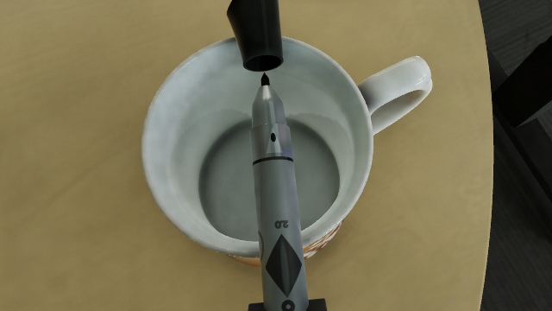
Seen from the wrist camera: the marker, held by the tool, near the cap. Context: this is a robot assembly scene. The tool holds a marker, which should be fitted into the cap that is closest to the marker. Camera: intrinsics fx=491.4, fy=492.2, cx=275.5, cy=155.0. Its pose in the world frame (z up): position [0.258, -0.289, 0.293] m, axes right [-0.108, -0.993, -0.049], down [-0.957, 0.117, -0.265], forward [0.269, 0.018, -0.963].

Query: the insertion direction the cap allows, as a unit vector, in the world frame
[1.00, 0.00, 0.01]
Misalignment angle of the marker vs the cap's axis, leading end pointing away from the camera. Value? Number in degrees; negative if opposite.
1.5
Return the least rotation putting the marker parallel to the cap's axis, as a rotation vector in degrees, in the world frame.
[0, -1, 1]
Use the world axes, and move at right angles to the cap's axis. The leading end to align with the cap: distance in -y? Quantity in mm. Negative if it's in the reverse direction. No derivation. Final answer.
0.0
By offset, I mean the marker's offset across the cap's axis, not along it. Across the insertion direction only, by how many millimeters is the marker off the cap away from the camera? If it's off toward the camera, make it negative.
-1.6 mm
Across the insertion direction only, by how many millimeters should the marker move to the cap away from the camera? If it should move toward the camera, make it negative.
+1.6 mm
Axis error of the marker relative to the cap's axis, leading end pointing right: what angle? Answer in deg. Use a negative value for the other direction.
0.9
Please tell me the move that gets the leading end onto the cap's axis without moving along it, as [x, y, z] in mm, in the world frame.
[0.0, 0.0, -1.6]
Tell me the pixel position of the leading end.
[264, 71]
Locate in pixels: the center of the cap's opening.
[263, 63]
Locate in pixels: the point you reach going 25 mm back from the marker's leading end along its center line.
[270, 132]
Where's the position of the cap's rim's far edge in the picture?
[264, 70]
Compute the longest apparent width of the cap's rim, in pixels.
35
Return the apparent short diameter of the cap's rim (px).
15
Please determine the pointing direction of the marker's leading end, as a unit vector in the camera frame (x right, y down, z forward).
[-0.09, -0.95, 0.28]
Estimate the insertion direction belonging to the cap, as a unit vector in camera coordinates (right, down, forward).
[-0.11, -0.96, 0.26]
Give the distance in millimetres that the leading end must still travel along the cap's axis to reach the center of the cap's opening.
4.5 mm
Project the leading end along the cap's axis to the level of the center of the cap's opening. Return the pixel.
[263, 61]
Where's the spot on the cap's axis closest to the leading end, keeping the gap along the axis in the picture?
[264, 73]
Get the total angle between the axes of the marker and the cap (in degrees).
1.7
